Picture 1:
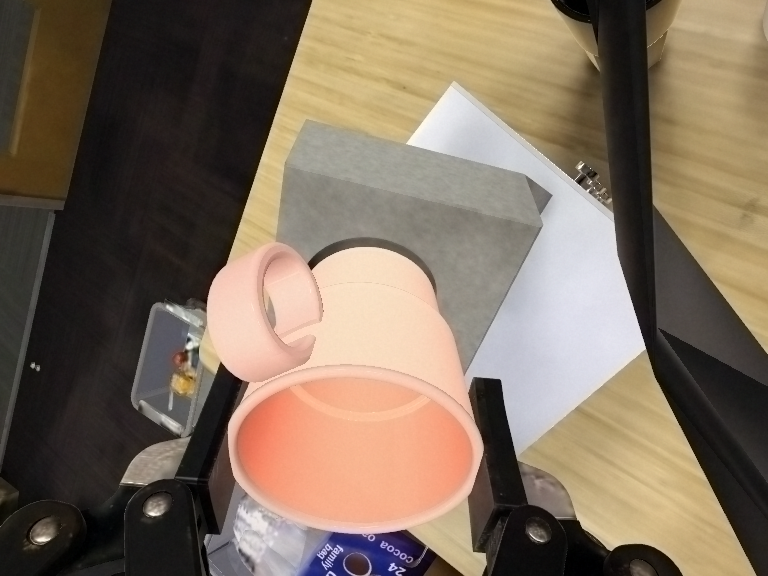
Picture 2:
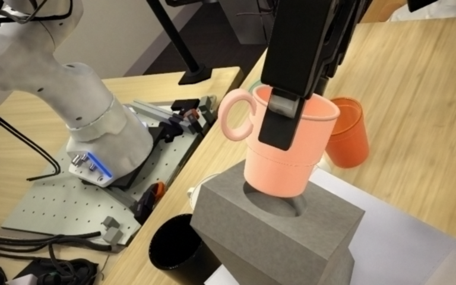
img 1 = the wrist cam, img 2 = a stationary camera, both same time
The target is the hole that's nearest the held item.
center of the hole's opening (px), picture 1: (368, 294)
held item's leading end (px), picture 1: (368, 302)
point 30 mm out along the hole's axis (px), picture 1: (361, 353)
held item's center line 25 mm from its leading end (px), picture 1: (364, 350)
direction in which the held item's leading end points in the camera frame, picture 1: [0.03, -0.57, 0.82]
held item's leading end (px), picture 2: (273, 181)
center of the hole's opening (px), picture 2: (275, 195)
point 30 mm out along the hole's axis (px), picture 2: (288, 162)
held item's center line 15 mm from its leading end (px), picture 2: (278, 164)
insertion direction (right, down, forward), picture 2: [-0.27, 0.86, 0.44]
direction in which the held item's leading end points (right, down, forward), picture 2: [-0.20, 0.89, 0.40]
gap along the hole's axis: 10.3 mm
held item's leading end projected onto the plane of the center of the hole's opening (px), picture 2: (269, 192)
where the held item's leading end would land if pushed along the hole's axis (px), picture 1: (370, 284)

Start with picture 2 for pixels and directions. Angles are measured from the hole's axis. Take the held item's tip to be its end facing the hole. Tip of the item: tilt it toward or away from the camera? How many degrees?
Away, 2°

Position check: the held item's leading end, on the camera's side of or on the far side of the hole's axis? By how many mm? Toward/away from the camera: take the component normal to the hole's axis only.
1.3 mm to the far side

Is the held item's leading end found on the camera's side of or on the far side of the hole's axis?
far side
